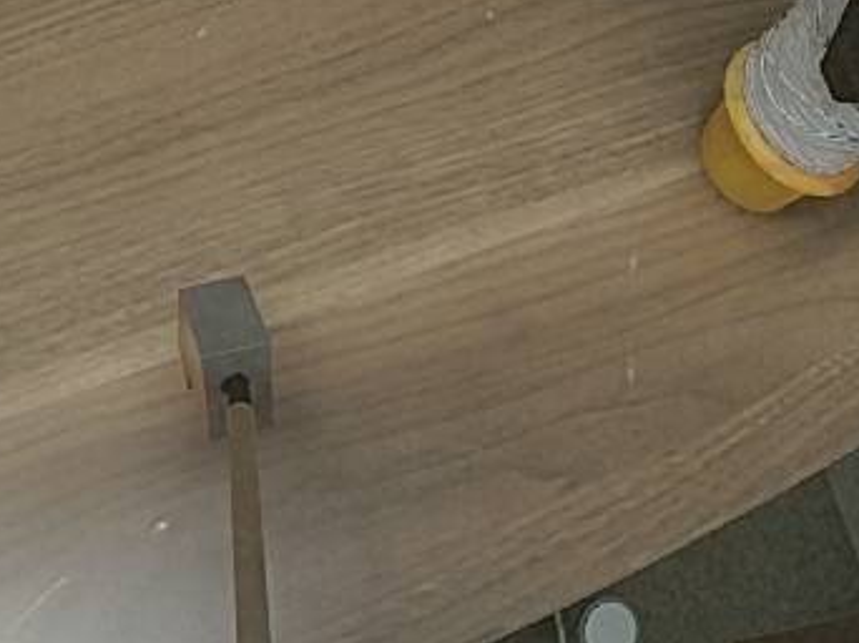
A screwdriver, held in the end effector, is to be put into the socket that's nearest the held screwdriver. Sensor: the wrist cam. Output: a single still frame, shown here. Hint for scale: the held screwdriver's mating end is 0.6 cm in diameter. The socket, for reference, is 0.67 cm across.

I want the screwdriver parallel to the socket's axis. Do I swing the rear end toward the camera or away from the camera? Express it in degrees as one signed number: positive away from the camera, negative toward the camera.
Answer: 13

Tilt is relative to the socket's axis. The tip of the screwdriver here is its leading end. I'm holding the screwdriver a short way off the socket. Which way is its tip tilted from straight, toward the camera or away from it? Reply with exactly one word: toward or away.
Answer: away

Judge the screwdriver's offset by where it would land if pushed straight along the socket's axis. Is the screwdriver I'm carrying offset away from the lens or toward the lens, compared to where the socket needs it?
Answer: It's offset toward the lens.

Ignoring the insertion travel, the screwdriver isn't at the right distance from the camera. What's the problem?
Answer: It's too close to the camera.

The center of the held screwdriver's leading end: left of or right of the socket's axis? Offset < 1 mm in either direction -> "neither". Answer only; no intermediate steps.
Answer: right

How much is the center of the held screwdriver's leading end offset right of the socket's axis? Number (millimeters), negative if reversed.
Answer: 1.5

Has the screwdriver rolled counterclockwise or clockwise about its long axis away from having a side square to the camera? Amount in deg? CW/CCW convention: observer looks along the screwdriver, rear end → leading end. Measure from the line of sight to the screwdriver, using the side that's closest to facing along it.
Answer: Can't tell exactly from this view: somewhere between 6° clockwise and 31° counterclockwise. I'd look again from closer, or from another side.

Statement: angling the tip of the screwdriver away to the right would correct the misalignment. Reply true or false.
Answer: false

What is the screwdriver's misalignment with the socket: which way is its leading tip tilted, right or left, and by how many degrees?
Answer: Right, 10 degrees
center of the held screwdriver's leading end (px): [238, 374]
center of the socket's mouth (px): [235, 384]
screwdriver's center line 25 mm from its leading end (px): [242, 445]
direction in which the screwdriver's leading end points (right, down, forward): [0.00, -0.57, 0.82]
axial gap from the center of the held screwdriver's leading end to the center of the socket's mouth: 2.6 mm
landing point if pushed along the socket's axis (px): [235, 366]
